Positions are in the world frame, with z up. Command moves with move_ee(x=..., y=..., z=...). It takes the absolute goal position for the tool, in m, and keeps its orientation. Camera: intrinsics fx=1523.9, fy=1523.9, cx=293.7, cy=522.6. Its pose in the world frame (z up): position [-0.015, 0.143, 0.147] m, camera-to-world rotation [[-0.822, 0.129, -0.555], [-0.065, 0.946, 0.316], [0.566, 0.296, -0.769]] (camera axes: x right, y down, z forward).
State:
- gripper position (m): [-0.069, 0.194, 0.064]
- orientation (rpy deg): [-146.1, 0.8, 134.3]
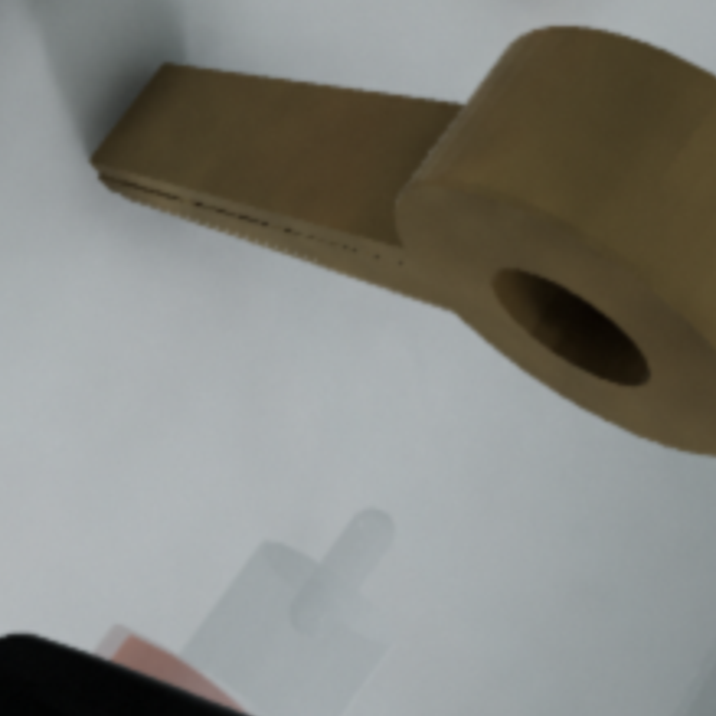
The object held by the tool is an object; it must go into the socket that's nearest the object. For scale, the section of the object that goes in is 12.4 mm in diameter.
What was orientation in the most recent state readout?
[-146.1, 0.8, 134.3]
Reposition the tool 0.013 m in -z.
move_ee(x=-0.069, y=0.194, z=0.051)
